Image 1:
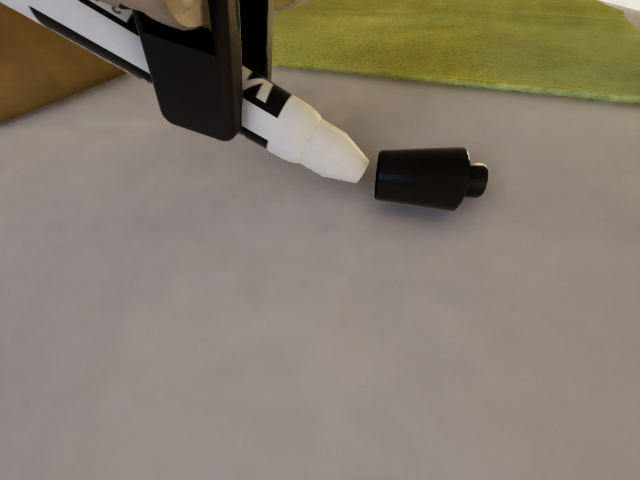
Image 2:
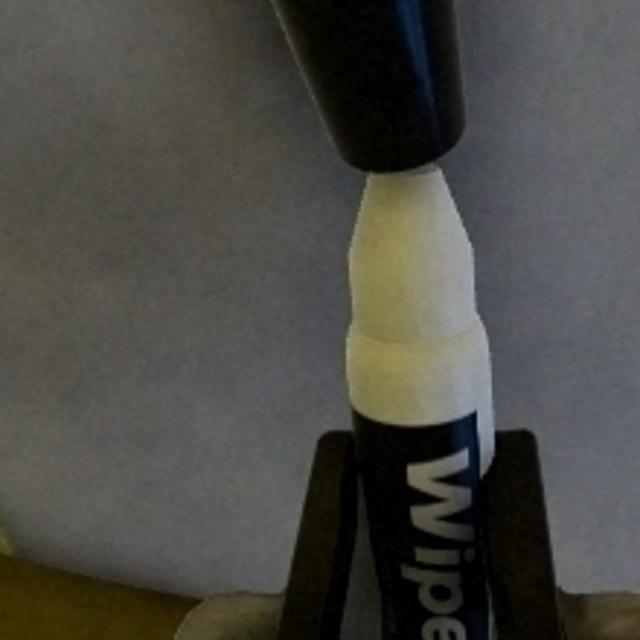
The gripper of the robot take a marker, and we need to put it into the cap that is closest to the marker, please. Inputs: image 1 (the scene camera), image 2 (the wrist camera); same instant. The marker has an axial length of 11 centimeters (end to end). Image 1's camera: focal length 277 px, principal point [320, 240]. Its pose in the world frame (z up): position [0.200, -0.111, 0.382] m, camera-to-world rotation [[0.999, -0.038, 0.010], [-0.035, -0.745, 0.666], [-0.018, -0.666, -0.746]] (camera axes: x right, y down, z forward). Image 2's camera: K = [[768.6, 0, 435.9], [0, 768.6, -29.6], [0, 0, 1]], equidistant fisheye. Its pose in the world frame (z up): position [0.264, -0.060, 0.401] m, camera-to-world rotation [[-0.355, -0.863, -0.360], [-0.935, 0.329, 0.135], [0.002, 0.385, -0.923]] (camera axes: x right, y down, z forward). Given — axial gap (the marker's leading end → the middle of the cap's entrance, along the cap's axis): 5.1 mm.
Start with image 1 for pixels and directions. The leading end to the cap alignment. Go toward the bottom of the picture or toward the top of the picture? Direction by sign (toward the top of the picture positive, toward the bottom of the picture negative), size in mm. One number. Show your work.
Leading end at [361, 171], cap at [378, 175]
Gap along the axis ≈ 5.1 mm
Pushed straight in, it lands at [378, 172]
Its miss has a component of 3.0 px toward the top of the picture
Scale that way ≈ 3.31 px/mm
Offset = 3.0 / 3.31 = 0.9 mm
=> -0.9
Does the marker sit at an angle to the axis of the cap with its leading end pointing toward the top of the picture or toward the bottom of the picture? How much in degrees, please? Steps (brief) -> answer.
Leading end at [361, 171]
50 mm back along its center line: [212, 83]
If it were straight, that would be at [211, 163]
The difference has a component of 75.6 px toward the top of the picture
At about 3.45 px/mm, that's 75.6 / 3.45 = 21.9 mm
Its rear end leans asin(21.9 / 50) = 26° that way, so its leading end points toward the bottom of the picture
=> Down, 26 deg
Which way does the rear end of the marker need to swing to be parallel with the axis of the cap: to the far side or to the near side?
Far side
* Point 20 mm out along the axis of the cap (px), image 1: [315, 172]
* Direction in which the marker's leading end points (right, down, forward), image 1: [0.87, 0.46, 0.16]
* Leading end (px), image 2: [404, 169]
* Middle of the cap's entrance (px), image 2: [400, 129]
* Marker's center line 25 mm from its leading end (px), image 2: [418, 366]
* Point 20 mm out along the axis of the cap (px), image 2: [433, 254]
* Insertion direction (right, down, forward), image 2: [-0.18, -0.90, -0.39]
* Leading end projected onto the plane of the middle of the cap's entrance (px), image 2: [395, 133]
